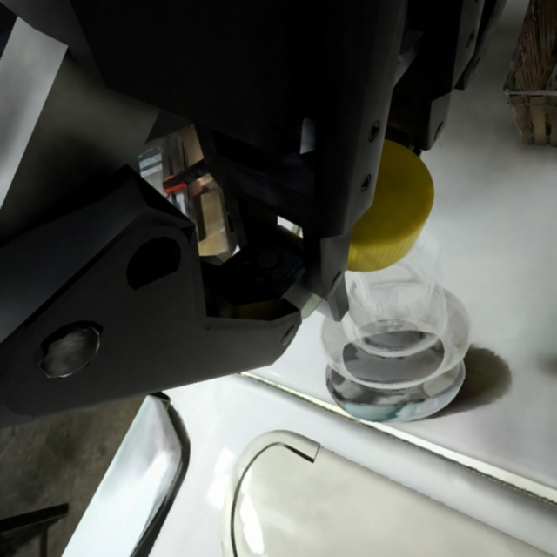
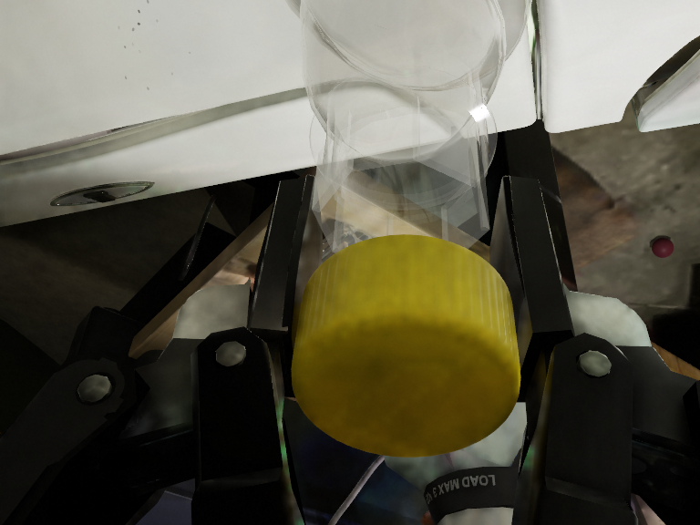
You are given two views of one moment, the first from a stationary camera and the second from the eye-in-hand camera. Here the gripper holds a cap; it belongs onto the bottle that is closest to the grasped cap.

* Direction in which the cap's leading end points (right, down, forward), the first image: [0.12, 0.37, 0.92]
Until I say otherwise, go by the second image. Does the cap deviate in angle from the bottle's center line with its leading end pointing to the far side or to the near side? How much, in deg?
Far side, 10.5°
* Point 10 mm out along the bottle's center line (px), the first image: (395, 233)
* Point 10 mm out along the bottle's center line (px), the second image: (400, 267)
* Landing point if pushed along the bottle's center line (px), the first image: (361, 239)
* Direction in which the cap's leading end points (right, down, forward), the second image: [0.07, -0.66, 0.75]
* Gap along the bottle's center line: 11.3 mm
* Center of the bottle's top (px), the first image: (394, 251)
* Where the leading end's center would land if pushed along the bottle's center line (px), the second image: (405, 261)
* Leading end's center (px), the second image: (405, 315)
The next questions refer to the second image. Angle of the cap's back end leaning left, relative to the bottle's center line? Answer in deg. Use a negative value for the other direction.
0.4
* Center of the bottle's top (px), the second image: (401, 219)
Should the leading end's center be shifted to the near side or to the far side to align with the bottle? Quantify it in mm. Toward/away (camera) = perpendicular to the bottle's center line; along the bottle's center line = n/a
Near side, 11.1 mm
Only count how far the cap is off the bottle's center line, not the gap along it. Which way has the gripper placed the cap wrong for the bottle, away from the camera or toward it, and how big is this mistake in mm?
Away from the camera, 11.1 mm.
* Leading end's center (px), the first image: (359, 219)
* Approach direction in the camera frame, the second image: [0.05, -0.78, 0.62]
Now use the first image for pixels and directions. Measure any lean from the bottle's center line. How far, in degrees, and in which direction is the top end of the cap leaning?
9.2° to the right
